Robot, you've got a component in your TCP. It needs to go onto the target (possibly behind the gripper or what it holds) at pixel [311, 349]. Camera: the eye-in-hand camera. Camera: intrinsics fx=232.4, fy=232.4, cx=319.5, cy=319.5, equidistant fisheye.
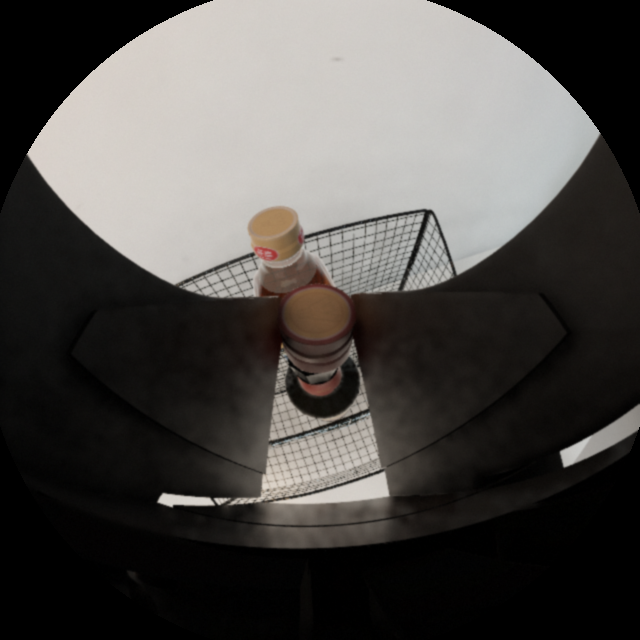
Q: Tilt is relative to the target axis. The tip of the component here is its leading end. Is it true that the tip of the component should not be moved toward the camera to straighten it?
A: Yes
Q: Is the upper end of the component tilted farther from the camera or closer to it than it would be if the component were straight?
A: farther
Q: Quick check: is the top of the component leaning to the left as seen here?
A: No.
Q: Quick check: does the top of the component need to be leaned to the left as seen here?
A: Yes.
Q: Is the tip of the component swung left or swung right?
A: It's swung left.
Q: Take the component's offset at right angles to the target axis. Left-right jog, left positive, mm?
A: 4 mm
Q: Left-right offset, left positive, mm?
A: -4 mm
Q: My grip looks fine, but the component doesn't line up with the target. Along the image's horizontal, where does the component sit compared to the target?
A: To the right of it.
